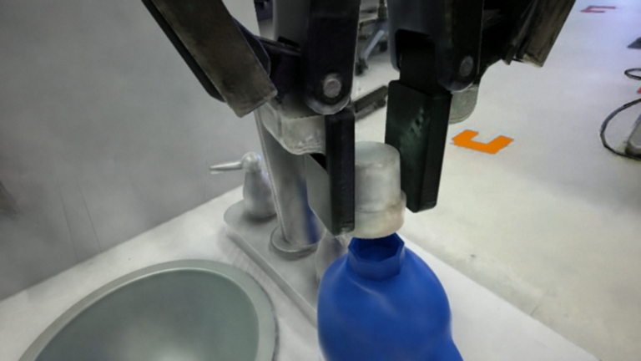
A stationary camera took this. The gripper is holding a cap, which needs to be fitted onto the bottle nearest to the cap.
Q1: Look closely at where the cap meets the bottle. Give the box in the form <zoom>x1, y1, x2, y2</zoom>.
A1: <zoom>250, 110, 460, 320</zoom>
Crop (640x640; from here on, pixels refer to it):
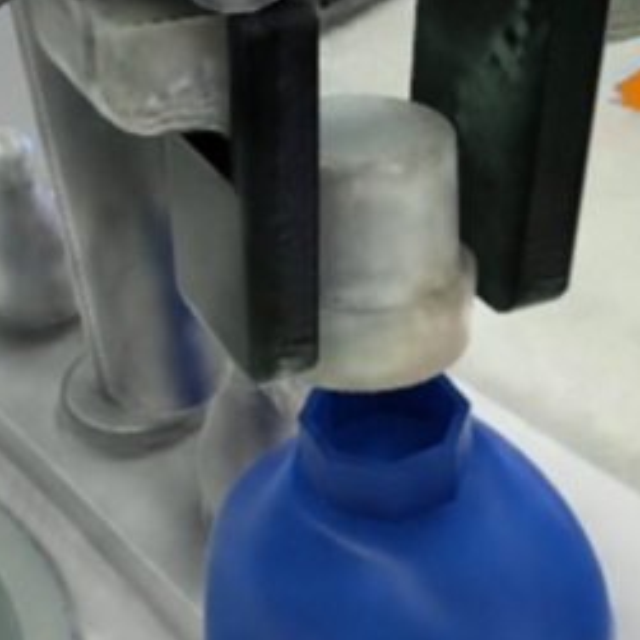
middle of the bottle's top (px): (383, 409)
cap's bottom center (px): (354, 328)
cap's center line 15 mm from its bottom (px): (358, 203)
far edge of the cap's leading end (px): (349, 270)
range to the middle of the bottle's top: 14.7 cm
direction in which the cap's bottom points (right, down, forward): [0.02, 0.89, 0.46]
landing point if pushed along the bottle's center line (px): (362, 423)
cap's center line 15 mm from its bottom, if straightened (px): (344, 212)

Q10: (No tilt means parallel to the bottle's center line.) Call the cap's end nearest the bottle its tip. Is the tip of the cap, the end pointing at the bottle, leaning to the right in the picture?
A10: No

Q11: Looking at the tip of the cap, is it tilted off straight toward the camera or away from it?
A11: Toward

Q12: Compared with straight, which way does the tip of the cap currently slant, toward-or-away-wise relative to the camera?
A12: Toward the camera

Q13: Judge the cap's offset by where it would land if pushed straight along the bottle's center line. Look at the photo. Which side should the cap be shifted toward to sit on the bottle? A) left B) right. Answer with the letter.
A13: B

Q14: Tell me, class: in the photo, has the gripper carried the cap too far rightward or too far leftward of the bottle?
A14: It has carried it too far leftward.
